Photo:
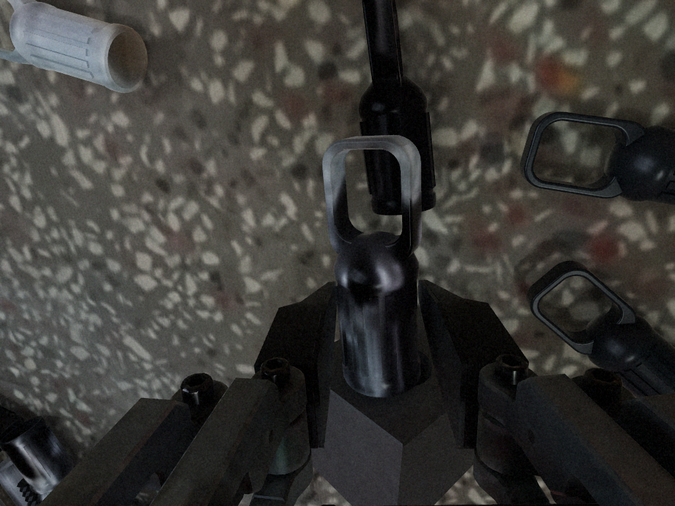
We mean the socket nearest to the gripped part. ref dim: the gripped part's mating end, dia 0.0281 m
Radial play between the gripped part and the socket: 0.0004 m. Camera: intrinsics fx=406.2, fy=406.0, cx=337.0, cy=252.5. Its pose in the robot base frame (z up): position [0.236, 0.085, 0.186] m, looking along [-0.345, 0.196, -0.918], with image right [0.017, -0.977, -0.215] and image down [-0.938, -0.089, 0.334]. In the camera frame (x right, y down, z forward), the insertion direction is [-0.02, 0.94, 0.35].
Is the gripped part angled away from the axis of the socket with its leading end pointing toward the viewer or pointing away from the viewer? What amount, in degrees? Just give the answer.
1° away

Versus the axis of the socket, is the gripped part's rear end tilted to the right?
no

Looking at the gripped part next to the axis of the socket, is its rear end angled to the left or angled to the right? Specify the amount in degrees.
5° left

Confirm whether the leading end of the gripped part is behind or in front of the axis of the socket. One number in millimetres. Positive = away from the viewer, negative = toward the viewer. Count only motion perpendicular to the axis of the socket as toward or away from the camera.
-10.5

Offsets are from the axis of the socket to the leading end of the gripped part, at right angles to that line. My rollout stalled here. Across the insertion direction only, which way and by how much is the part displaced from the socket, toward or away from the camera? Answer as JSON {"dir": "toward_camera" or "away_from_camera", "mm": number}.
{"dir": "toward_camera", "mm": 10.5}

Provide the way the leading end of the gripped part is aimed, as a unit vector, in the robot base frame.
[-1.00, -0.09, -0.02]

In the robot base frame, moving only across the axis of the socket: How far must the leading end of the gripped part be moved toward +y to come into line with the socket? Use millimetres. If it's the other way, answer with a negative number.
-3.9

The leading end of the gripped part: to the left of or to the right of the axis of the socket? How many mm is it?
4.5 mm left

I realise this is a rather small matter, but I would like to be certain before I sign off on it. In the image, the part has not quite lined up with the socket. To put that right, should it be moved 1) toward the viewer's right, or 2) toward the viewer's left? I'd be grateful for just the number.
1

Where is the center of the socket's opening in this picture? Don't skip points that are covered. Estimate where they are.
[394, 363]

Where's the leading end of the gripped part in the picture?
[381, 372]

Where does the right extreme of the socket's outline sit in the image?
[433, 368]

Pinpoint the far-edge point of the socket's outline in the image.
[395, 343]

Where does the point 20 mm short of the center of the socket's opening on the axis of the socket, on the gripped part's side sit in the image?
[397, 317]

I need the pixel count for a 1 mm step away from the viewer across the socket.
1.5

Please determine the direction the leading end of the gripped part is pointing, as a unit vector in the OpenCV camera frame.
[0.08, 0.94, 0.35]

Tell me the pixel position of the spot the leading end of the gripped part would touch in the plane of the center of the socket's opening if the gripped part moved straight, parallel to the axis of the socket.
[381, 379]

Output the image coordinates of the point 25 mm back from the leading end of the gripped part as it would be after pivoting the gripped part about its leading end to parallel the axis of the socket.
[385, 310]
